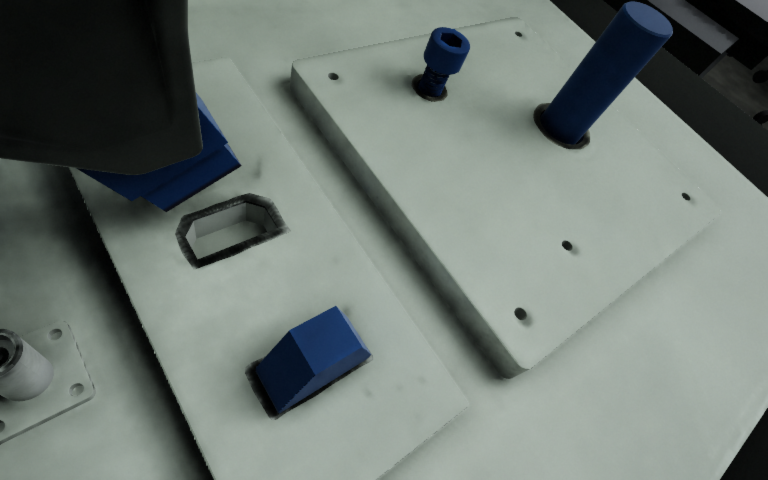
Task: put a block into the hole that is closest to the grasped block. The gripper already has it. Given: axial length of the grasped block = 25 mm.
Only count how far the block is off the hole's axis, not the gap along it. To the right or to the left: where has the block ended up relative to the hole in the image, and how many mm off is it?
To the left, 6 mm
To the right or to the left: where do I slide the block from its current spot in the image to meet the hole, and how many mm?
To the right, 6 mm
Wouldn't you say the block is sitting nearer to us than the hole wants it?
No
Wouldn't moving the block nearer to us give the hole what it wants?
Yes
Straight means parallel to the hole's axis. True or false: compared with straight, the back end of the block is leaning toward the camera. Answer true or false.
true
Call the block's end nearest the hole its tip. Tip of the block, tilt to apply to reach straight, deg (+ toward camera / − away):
10°
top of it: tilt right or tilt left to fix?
right
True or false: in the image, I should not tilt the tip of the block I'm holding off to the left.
False
